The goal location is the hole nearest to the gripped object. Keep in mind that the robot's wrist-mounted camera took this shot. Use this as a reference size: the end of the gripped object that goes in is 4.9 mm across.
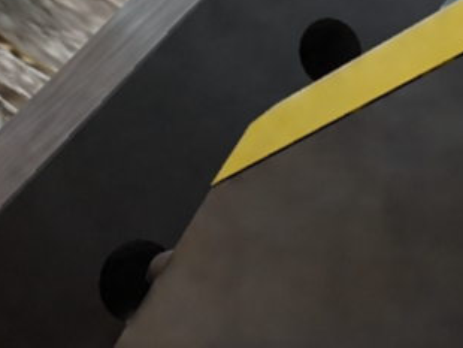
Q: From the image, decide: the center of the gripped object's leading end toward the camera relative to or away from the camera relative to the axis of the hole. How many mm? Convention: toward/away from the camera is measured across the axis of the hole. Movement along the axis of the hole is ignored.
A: toward, 0.1 mm
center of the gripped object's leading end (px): (145, 278)
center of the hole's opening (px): (139, 281)
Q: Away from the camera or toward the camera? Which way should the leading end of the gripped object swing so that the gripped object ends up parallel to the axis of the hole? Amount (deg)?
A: toward, 2 degrees
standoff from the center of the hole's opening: 2.3 mm
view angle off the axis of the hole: 24 degrees
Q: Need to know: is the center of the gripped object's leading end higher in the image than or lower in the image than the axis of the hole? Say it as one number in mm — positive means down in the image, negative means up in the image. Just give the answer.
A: -0.2
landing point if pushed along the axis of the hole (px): (137, 280)
